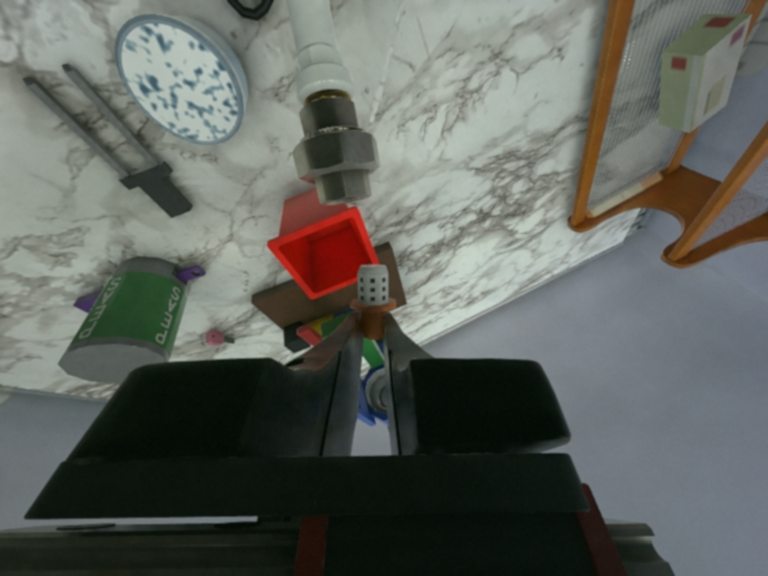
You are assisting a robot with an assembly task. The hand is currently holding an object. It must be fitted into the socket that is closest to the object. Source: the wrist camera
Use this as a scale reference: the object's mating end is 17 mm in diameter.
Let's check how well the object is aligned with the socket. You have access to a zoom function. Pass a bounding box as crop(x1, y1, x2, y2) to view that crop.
crop(270, 140, 490, 360)
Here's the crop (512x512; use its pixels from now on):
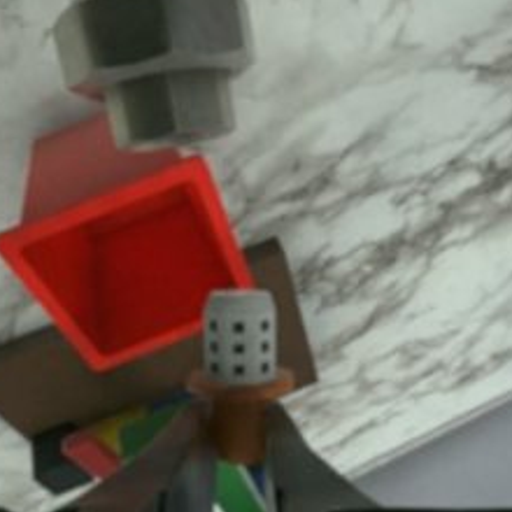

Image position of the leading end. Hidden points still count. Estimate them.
(239, 293)

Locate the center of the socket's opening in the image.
(178, 142)

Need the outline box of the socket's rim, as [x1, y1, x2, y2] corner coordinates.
[137, 134, 219, 150]

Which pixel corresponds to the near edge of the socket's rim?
(176, 139)

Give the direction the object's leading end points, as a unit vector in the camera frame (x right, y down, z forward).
[0.00, -0.98, -0.20]

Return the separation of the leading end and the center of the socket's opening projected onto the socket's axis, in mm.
36.4 mm

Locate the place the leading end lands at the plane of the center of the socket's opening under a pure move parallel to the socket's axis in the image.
(210, 135)

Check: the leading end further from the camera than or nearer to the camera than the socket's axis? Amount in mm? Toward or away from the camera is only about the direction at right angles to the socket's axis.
Hard to tell from this view: probably between 16.0 mm nearer and 11.0 mm further. A closer look or another angle would help.

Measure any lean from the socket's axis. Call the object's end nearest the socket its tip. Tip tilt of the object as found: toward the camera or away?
As found, the tip is tilted 5° away from the camera.

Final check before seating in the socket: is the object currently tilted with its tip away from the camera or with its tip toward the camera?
It is tilted with its tip 5° away from the camera.

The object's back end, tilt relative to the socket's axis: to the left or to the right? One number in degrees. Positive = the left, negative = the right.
+10
